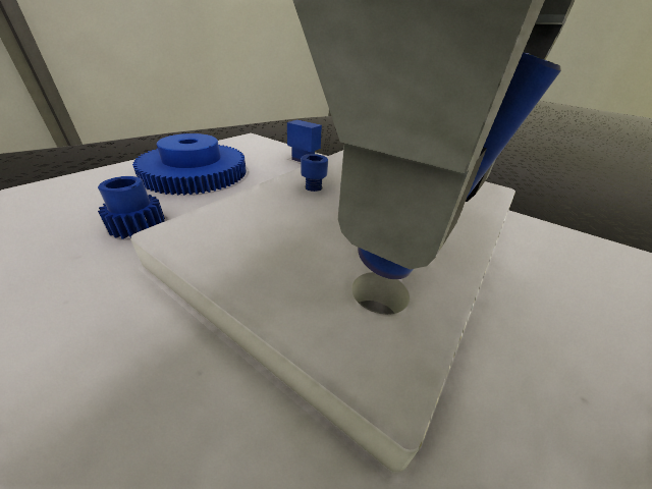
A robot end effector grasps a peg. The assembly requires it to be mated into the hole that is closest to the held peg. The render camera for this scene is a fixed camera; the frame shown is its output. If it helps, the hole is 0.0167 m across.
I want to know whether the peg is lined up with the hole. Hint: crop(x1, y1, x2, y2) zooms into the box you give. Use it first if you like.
crop(300, 200, 440, 340)
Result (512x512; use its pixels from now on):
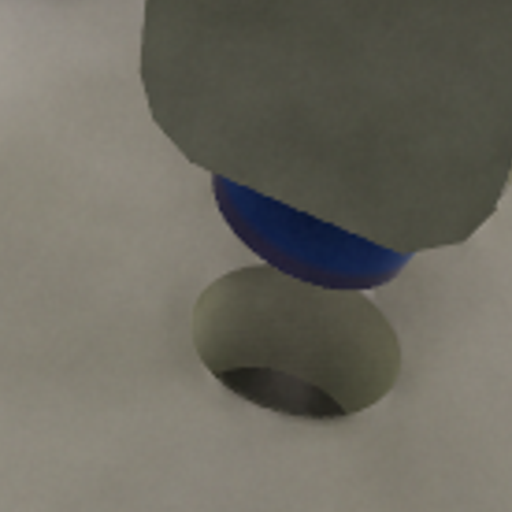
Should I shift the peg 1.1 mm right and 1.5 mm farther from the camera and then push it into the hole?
Not yet. That move goes the wrong way. Tilt the peg's back end 13.1° left and 4.2° farther from the camera, pivoting on its leading end. Shift the peg 1.1 mm right and 1.5 mm closer to the camera. Then slide it straight in.
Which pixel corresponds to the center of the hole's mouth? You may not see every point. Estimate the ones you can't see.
(294,333)
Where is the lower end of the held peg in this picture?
(310,209)
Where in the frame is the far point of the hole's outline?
(310,267)
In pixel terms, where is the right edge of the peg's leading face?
(409,252)
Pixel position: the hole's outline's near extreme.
(276,410)
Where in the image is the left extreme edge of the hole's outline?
(194,305)
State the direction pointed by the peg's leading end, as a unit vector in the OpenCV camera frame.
[-0.25, 0.69, 0.68]
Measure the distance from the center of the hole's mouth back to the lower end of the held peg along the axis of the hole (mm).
11.5
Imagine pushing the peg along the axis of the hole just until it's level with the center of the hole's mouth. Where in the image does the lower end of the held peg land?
(284,317)
